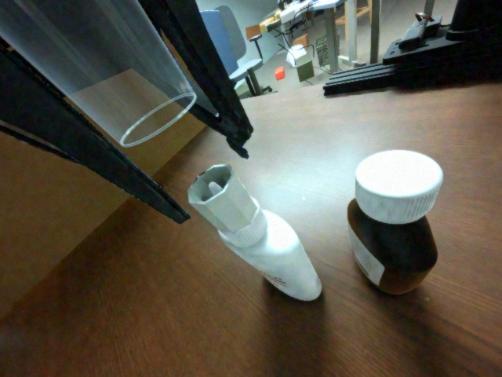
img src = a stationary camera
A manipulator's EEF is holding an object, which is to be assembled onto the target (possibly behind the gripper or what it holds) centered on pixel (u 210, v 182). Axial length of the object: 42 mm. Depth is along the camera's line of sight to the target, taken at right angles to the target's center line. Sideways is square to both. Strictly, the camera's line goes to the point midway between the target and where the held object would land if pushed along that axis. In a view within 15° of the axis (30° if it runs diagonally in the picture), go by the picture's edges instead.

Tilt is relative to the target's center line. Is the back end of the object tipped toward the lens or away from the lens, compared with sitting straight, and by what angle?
Toward the lens, 3°
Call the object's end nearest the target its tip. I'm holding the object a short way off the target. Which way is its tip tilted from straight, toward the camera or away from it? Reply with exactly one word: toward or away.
away
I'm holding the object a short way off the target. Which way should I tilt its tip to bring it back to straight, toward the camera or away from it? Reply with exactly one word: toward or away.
toward
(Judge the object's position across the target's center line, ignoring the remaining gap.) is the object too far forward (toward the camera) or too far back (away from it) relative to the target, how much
too far back, 3 mm
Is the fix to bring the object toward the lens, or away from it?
Toward the lens, 3 mm.
